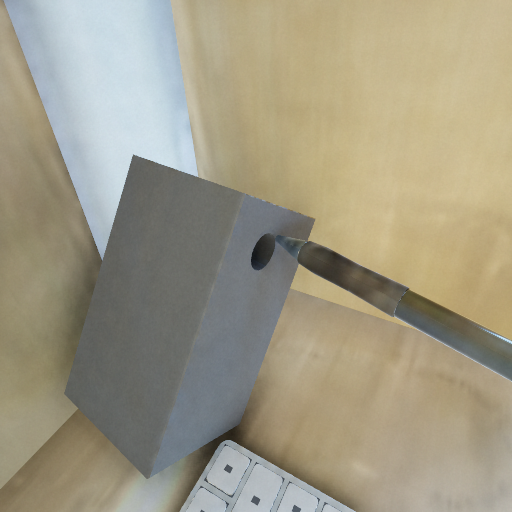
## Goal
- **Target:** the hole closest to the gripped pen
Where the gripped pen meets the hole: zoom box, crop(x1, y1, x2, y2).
crop(190, 120, 360, 290)
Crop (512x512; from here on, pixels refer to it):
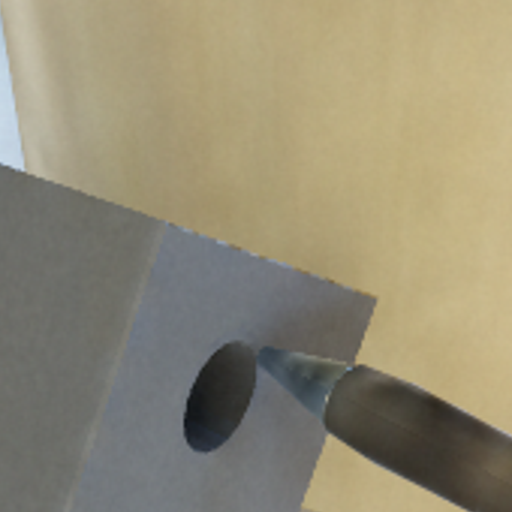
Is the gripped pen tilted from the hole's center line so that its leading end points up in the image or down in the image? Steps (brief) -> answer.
Leading end at [261, 354]
30 mm back along its center line: [469, 462]
If it were straight, that would be at [480, 443]
The difference has a component of 21.7 px down in the image
At about 8.96 px/mm, that's 21.7 / 8.96 = 2.4 mm
Its rear end leans asin(2.4 / 30) = 5° that way, so its leading end points up in the image
Answer: Up
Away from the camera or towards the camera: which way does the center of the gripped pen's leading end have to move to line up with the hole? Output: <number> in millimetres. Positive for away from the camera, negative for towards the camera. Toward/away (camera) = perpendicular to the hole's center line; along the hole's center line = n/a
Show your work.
Leading end at [261, 354], hole at [221, 397]
Gap along the axis ≈ 2.0 mm
Pushed straight in, it lands at [248, 349]
Its miss has a component of 6.4 px away from the camera
Scale that way ≈ 3.88 px/mm
Offset = 6.4 / 3.88 = 1.6 mm
Answer: -1.6
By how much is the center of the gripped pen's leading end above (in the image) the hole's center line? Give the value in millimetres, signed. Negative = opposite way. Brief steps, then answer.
Leading end at [261, 354], hole at [221, 397]
Gap along the axis ≈ 2.0 mm
Pushed straight in, it lands at [248, 349]
Its miss has a component of 54.9 px up in the image
Scale that way ≈ 7.95 px/mm
Offset = 54.9 / 7.95 = 6.9 mm
Answer: 6.9
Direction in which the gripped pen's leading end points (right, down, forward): [-0.74, -0.43, 0.52]
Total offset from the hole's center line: 7.1 mm
